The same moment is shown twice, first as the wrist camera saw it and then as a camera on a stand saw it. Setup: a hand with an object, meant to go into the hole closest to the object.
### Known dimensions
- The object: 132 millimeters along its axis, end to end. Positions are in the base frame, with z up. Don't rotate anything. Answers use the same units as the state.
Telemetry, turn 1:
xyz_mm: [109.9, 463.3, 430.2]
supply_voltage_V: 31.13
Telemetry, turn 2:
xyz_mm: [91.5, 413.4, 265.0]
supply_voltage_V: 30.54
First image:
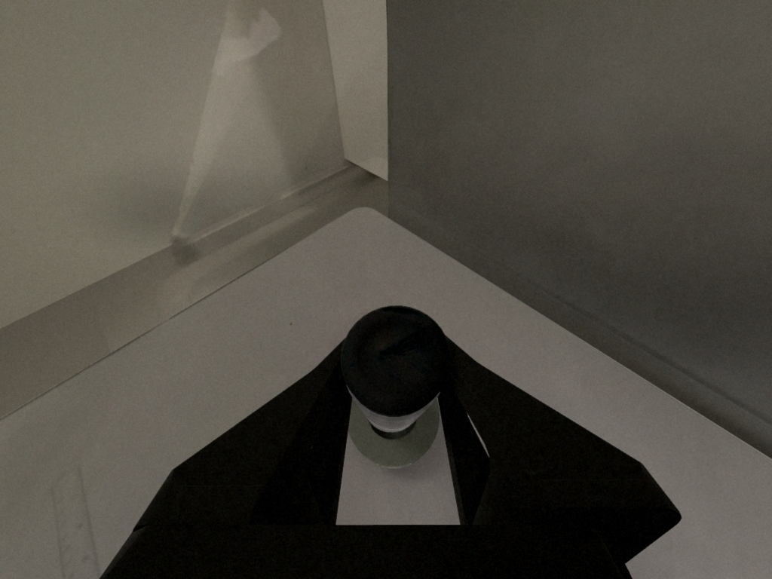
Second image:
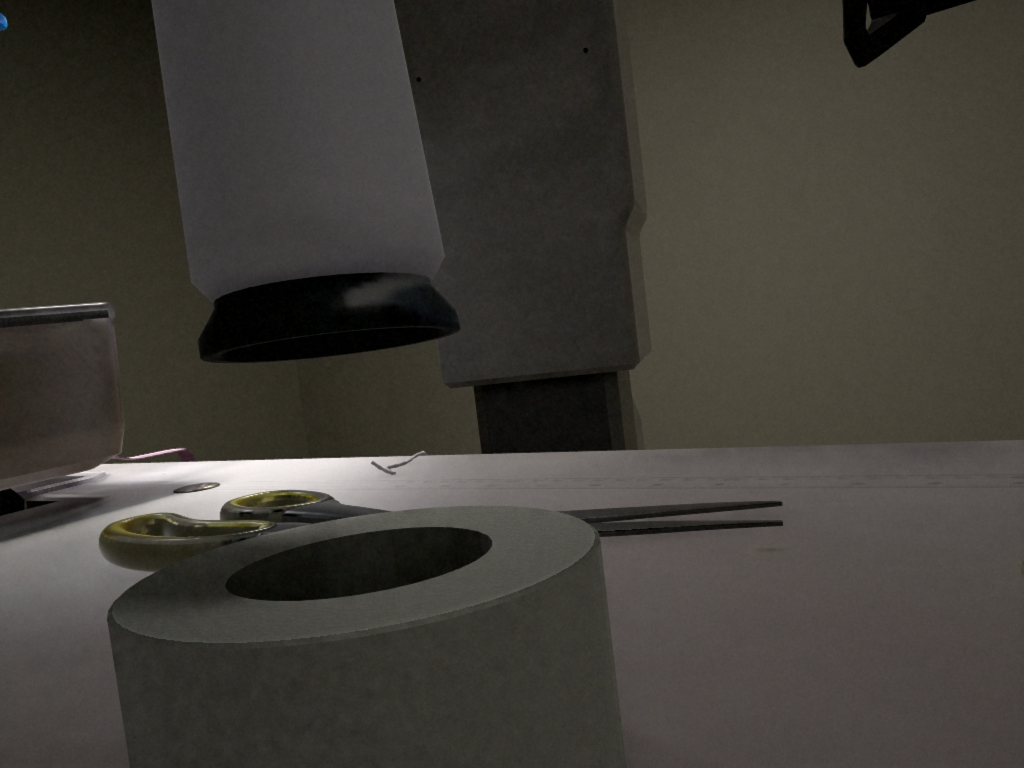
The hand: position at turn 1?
[109.9, 463.3, 430.2]
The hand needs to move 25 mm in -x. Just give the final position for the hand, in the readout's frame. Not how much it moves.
[66.5, 413.4, 265.0]
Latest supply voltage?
30.54 V
